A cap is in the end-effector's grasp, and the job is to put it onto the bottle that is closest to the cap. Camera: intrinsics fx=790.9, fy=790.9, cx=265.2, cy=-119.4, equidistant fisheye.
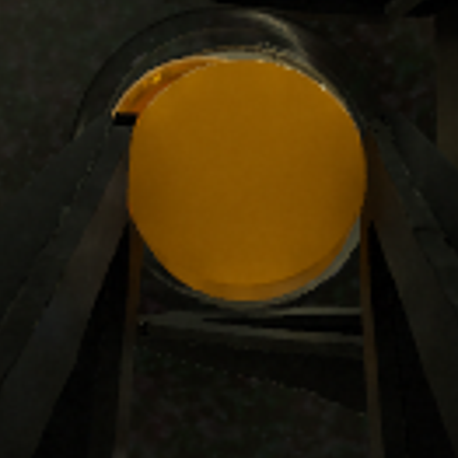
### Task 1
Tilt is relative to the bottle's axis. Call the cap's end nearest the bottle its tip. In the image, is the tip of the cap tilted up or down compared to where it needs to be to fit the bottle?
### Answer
down
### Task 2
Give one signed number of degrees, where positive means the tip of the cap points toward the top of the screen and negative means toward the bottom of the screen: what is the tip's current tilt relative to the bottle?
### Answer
-14
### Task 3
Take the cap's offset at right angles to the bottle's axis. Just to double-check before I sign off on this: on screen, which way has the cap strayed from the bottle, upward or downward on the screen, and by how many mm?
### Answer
Downward, 5 mm
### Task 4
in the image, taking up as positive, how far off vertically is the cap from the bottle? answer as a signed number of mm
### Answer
-5 mm
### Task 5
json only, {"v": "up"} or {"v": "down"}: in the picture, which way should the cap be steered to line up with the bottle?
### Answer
{"v": "up"}
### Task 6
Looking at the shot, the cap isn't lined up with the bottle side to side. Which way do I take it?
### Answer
Left
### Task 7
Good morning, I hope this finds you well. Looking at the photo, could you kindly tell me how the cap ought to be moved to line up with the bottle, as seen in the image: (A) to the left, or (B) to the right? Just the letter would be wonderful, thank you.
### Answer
A
